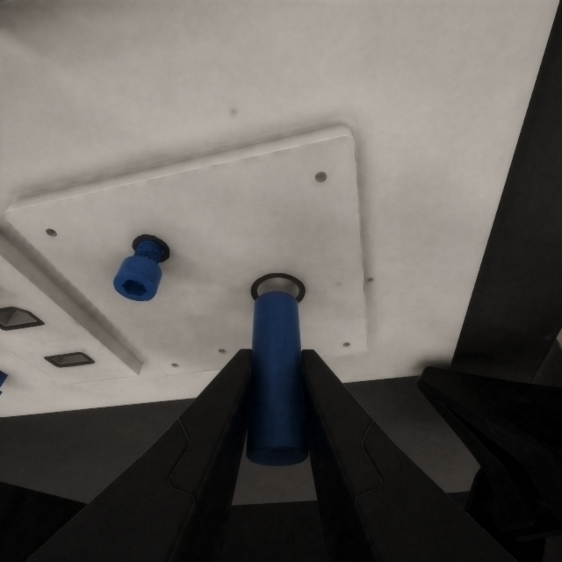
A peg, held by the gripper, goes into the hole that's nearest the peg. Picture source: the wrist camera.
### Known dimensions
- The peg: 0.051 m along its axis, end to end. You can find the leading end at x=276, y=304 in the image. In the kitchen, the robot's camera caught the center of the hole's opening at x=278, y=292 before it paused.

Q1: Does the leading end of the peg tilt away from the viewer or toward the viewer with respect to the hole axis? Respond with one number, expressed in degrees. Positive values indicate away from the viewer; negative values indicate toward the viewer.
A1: 0
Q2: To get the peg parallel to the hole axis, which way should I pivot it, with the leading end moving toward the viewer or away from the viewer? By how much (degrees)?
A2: 0°
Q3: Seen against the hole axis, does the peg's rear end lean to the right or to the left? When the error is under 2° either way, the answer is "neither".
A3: neither
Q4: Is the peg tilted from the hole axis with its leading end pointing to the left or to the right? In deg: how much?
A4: Left, 1°
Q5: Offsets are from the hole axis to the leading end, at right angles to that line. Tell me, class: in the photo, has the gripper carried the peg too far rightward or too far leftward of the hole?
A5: It has carried it too far leftward.
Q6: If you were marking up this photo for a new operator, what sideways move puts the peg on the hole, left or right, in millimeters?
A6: Right, 1 mm
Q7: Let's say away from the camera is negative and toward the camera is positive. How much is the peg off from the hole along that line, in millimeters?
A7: +5 mm
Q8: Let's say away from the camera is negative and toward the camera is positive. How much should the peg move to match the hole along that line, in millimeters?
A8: -5 mm
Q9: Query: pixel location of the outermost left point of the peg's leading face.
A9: x=253, y=304
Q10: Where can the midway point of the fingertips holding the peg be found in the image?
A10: x=281, y=356
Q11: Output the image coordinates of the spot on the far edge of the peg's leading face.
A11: x=276, y=318
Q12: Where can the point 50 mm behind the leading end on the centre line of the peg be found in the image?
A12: x=275, y=455
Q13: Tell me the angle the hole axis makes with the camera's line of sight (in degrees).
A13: 49°
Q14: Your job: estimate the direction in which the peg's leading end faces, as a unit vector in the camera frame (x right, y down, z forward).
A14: [-0.01, -0.72, 0.69]
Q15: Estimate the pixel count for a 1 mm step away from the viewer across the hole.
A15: 1.7
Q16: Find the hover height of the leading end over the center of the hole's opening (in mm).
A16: 11 mm
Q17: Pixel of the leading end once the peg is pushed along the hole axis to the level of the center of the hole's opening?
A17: x=276, y=282
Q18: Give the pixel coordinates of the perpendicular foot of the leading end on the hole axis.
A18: x=277, y=313
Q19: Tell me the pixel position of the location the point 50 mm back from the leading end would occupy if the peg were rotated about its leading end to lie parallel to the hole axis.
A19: x=273, y=455
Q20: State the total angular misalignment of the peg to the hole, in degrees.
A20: 1°
